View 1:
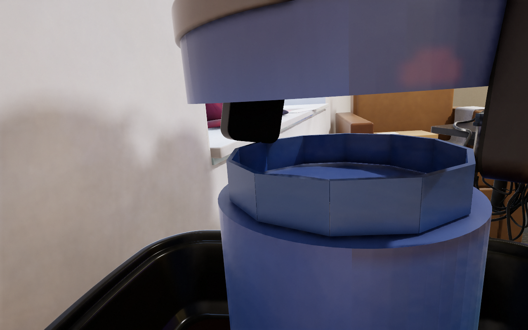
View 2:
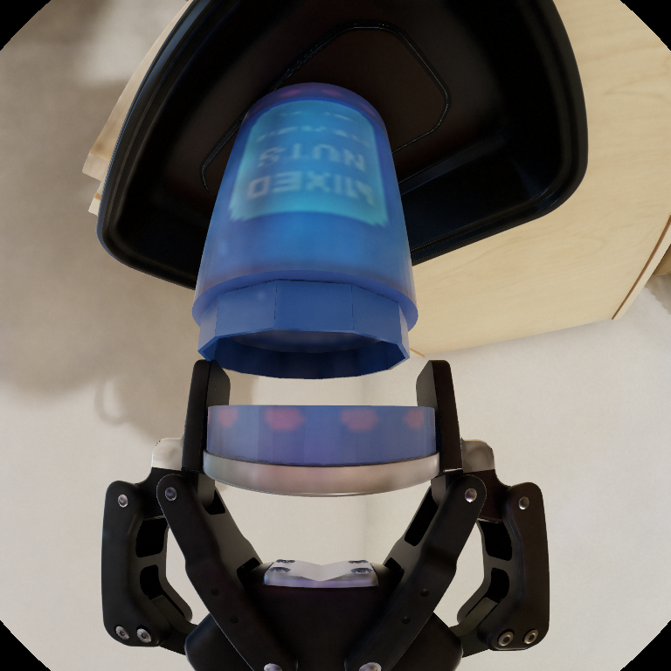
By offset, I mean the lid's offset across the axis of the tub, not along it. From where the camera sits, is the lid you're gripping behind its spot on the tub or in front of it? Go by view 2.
Behind

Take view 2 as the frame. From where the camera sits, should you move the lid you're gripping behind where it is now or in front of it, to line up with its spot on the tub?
In front

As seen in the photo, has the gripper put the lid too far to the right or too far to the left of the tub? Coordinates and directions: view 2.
It has put it too far to the right.

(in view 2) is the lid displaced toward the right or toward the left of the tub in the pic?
toward the right
